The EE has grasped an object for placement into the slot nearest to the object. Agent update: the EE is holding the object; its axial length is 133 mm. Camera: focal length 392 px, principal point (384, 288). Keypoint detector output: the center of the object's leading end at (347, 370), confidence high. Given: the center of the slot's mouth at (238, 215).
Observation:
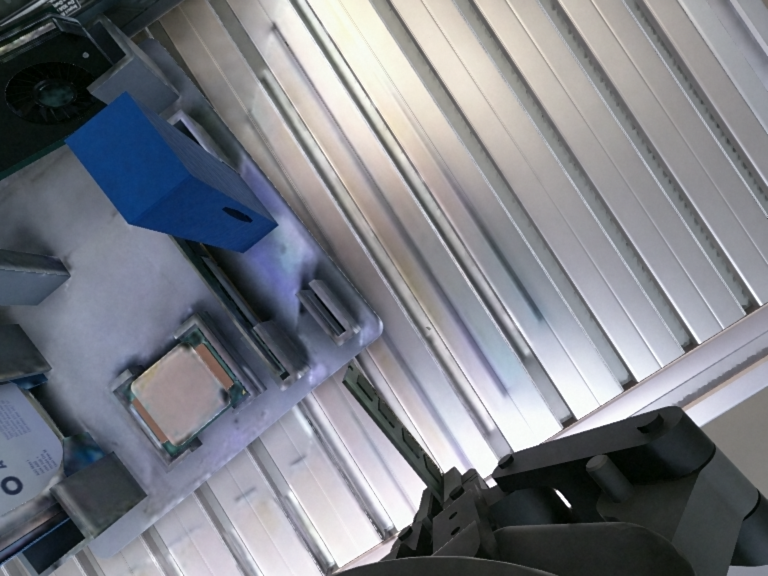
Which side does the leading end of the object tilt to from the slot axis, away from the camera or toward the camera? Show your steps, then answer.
If it were straight, the object would be seen about 94° from end-on
It's seen about 98° from end-on
Its rear end leans 98 - 94 = 4° away from the camera, so its leading end points toward the camera
Final answer: Toward
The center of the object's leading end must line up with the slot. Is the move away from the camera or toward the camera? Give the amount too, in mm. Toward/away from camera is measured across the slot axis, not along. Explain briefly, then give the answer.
Leading end at (347, 370), slot at (238, 215)
Gap along the axis ≈ 82.5 mm
Pushed straight in, it lands at (218, 204)
Its miss has a component of 20.5 px toward the camera
Scale that way ≈ 1.0 px/mm
Offset = 20.5 / 1.0 = 20.5 mm
Final answer: Away, 20.5 mm
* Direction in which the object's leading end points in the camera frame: [-0.63, -0.78, -0.03]
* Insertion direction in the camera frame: [-0.62, -0.79, 0.03]
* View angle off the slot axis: 68°
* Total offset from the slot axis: 20.9 mm
